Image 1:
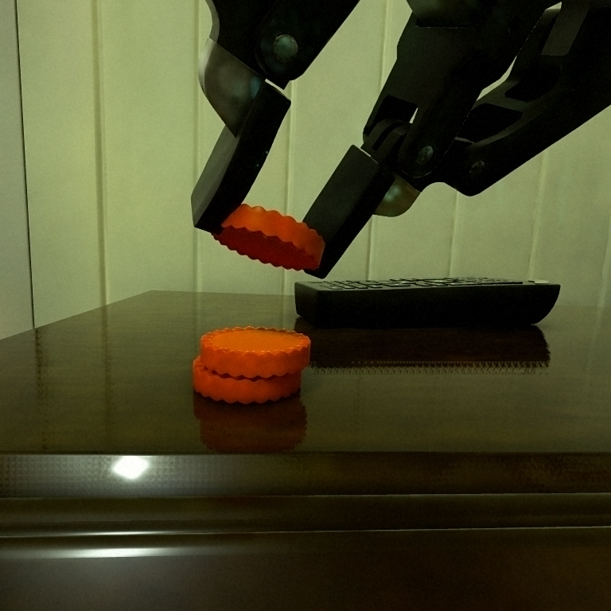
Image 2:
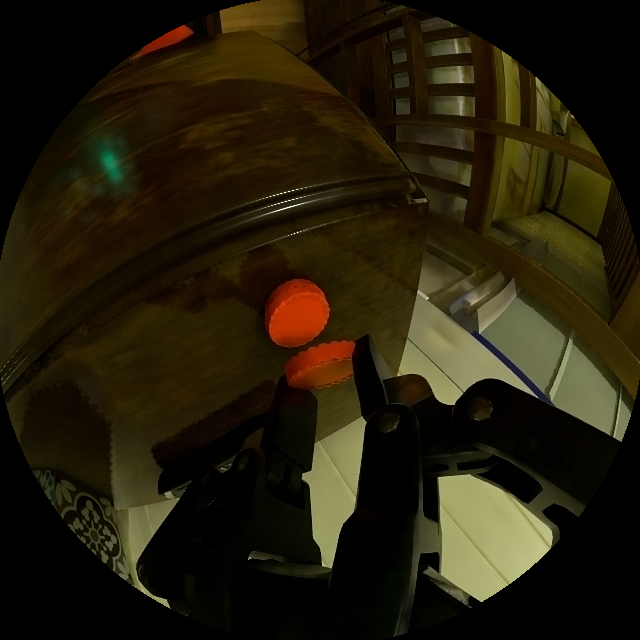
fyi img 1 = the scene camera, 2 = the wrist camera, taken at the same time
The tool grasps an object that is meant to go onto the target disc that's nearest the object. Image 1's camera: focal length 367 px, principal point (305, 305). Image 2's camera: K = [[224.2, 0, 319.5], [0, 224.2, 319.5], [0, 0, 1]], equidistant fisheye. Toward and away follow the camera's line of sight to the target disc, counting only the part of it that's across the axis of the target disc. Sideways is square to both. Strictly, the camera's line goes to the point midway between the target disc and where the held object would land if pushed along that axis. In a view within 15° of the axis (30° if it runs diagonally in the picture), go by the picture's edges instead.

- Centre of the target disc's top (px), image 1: (256, 337)
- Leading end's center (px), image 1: (265, 252)
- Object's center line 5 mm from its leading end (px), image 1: (270, 235)
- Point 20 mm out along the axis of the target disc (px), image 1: (258, 269)
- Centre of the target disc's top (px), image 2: (300, 322)
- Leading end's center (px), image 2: (323, 360)
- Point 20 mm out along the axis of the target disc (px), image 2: (321, 349)
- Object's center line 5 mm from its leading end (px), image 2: (326, 371)
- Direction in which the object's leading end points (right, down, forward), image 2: [-0.26, -0.81, 0.52]
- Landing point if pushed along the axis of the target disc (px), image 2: (297, 324)
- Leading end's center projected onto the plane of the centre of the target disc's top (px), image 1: (262, 337)

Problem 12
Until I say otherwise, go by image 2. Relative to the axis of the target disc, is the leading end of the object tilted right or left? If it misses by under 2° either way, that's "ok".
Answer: Right

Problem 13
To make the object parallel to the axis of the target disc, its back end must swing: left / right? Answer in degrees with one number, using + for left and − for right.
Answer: -18

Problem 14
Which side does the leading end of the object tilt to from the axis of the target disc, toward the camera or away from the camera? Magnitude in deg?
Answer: Toward, 11°

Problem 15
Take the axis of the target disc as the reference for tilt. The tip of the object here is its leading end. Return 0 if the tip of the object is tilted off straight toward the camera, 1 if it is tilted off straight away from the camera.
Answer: 0

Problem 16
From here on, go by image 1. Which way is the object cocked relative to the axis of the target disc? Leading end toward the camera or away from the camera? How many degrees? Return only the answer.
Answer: Toward, 15°

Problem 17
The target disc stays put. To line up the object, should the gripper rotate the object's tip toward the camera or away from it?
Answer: Rotate the tip 15° away from the camera.
